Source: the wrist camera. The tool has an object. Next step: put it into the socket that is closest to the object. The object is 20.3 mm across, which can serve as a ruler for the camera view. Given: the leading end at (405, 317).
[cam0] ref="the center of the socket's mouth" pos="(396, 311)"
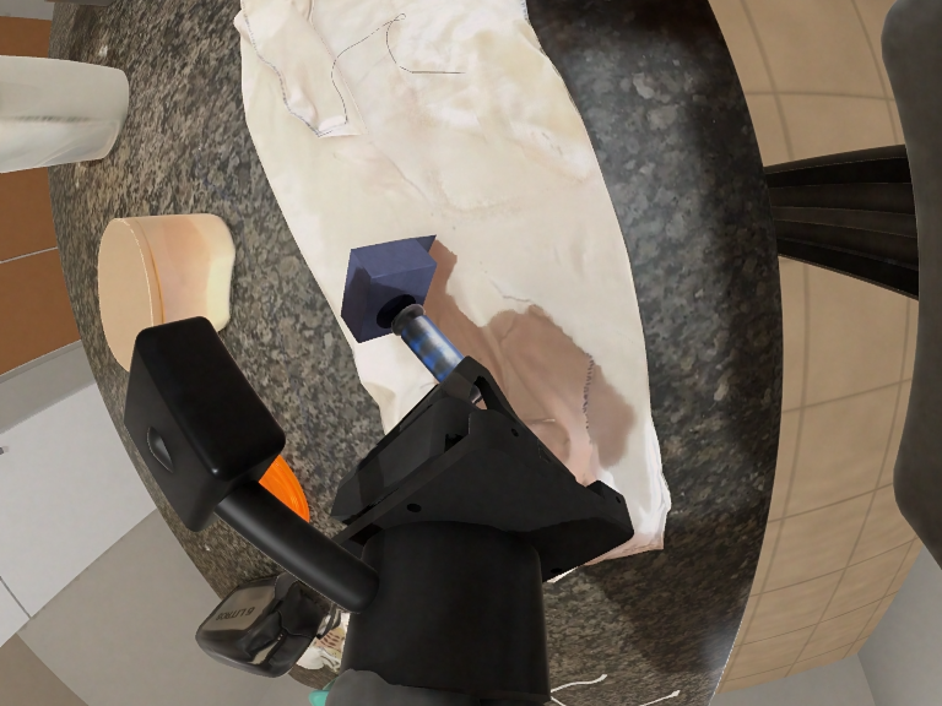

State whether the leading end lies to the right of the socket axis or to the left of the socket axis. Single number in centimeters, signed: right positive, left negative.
0.22
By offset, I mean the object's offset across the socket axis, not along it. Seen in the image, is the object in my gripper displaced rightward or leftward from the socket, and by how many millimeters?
Rightward, 2.2 mm
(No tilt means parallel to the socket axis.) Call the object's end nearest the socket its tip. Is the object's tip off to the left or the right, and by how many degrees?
The left, 4°
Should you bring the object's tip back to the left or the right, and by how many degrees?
The right, 4°
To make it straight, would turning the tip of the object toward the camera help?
No
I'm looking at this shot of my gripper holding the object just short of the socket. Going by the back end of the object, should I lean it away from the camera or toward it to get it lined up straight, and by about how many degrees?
Toward the camera, 9°
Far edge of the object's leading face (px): (409, 323)
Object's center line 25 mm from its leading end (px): (435, 351)
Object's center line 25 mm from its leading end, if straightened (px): (430, 350)
